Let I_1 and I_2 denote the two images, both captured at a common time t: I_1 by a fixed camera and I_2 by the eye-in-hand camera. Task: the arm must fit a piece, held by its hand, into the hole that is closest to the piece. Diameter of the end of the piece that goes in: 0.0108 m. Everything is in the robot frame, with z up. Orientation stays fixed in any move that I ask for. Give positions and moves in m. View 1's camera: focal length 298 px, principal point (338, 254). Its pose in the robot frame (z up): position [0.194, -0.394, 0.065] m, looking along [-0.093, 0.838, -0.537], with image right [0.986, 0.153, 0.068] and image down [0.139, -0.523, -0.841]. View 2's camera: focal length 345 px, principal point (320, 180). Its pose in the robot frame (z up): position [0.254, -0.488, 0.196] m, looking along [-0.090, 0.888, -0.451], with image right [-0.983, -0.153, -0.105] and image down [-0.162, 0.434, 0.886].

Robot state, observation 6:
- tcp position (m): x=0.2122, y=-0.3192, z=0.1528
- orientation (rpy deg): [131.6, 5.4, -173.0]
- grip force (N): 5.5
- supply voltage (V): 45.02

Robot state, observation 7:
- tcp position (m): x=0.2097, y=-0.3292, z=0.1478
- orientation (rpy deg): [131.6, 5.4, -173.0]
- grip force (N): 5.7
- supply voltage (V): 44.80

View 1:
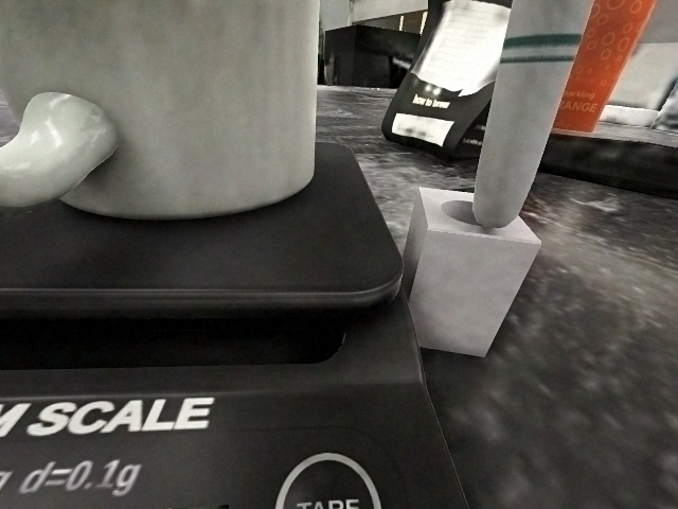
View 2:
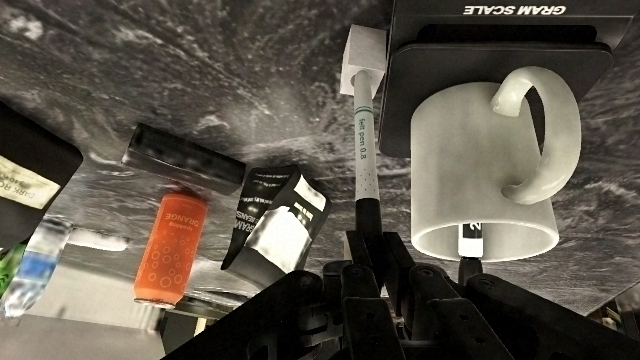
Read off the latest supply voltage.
44.80 V

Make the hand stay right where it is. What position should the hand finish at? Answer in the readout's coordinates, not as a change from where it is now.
x=0.2097, y=-0.3292, z=0.1478
